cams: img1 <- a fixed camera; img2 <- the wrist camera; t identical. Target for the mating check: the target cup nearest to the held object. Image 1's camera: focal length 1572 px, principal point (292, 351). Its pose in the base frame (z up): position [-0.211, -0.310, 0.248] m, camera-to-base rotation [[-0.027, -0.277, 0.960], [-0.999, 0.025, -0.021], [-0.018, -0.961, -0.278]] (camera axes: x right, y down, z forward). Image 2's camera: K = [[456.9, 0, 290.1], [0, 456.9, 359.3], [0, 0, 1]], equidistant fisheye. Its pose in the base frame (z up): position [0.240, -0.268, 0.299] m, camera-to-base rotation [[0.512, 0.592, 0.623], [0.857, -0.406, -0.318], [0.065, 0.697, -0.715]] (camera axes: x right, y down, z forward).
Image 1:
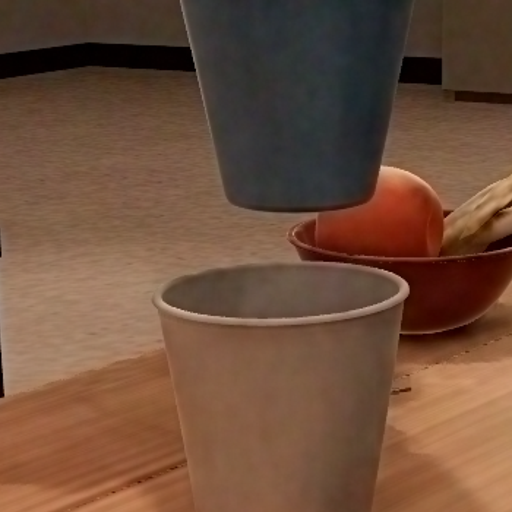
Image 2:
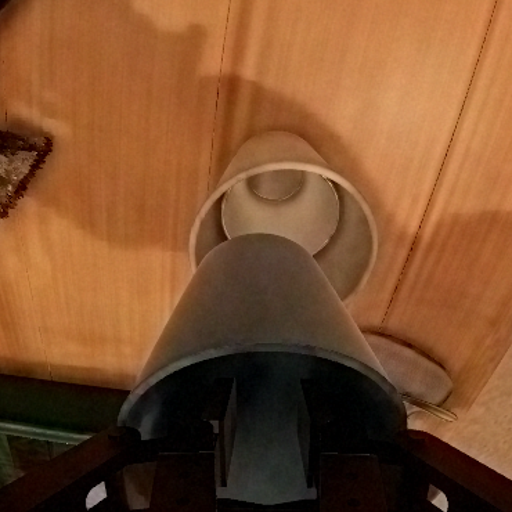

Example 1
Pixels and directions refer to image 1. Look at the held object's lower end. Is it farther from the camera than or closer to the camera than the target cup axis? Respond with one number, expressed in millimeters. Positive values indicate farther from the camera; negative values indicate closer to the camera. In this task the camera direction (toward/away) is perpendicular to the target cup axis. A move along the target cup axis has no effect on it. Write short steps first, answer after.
Image 1: leading end at (300, 201), target cup at (281, 289)
Image 2: leading end at (258, 285), target cup at (284, 255)
Let g be the gap along the axis, d the offset away from image 1's camera, and s the offset to the right in image 1
s ≈ 7.3 mm
In image 1 it looks 30.5 mm out along the axis: 0.97 g + 0.24 d = 30.5
In image 2 it looks 11.1 mm out along the axis: 0.52 g + 0.77 d + 0.36 s = 11.1
Solving: g = 34.5 mm, d = -12.3 mm
So: -12.3

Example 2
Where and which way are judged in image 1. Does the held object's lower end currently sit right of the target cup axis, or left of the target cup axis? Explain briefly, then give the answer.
Leading end at (300, 201), target cup at (281, 289)
Gap along the axis ≈ 34.4 mm
Pushed straight in, it lands at (301, 297)
Its miss has a component of 20.5 px right
Scale that way ≈ 2.79 px/mm
Offset = 20.5 / 2.79 = 7.3 mm
So: Right
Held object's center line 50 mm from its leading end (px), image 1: (297, 55)
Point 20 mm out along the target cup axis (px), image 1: (279, 235)
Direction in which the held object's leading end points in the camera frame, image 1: [0.02, 0.96, 0.27]
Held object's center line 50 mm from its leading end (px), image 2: (260, 375)
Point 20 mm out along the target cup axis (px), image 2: (286, 278)
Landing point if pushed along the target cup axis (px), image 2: (257, 243)

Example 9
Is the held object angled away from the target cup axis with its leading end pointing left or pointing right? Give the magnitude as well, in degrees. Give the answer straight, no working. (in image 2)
0 degrees
